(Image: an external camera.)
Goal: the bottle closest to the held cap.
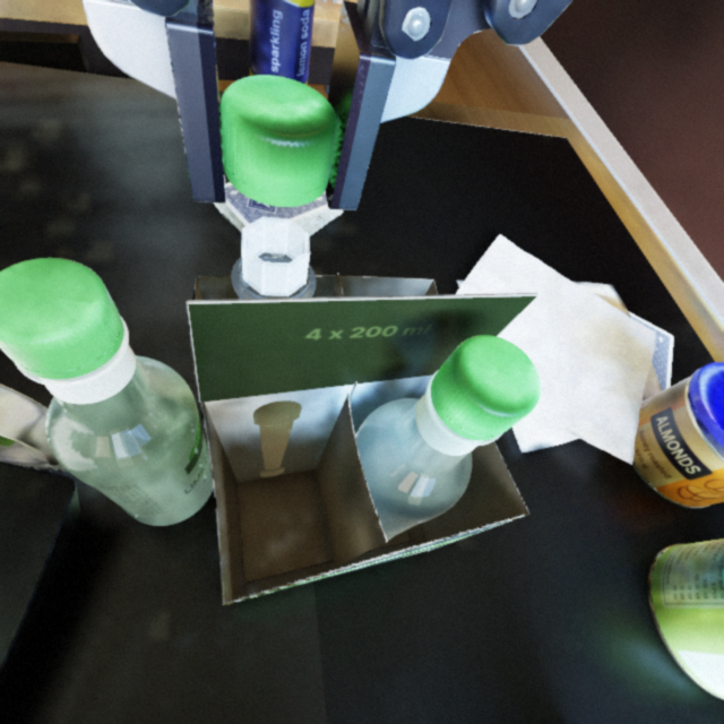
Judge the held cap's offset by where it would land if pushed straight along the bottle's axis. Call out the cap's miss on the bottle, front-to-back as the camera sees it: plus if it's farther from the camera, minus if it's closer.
+4.2 mm
